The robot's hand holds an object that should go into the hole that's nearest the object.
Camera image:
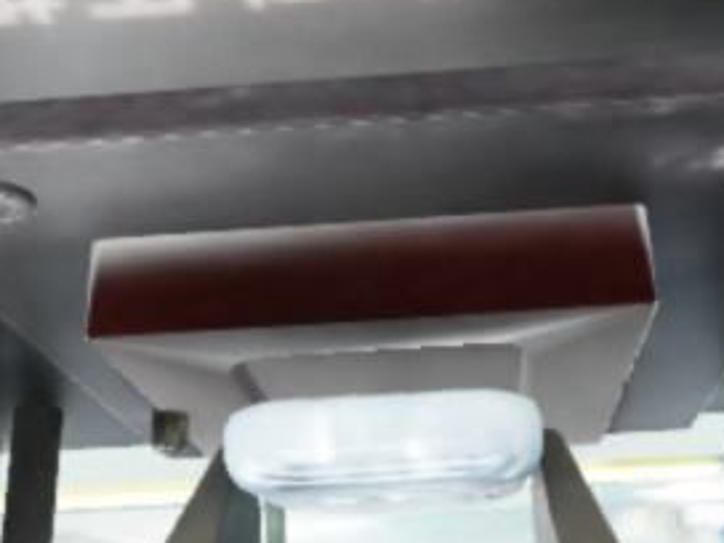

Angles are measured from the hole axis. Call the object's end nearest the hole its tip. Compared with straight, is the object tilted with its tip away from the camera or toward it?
It's tilted with its tip toward the camera.
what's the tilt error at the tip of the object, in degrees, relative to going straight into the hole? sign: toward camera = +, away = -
+7°
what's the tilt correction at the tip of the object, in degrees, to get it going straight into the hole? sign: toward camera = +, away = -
-7°
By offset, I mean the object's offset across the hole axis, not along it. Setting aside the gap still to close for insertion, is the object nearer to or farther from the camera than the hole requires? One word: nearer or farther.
nearer
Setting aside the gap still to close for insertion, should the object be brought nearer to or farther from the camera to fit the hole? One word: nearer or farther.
farther
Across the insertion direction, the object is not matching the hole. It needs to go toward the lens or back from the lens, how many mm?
Back from the lens, 33.6 mm.
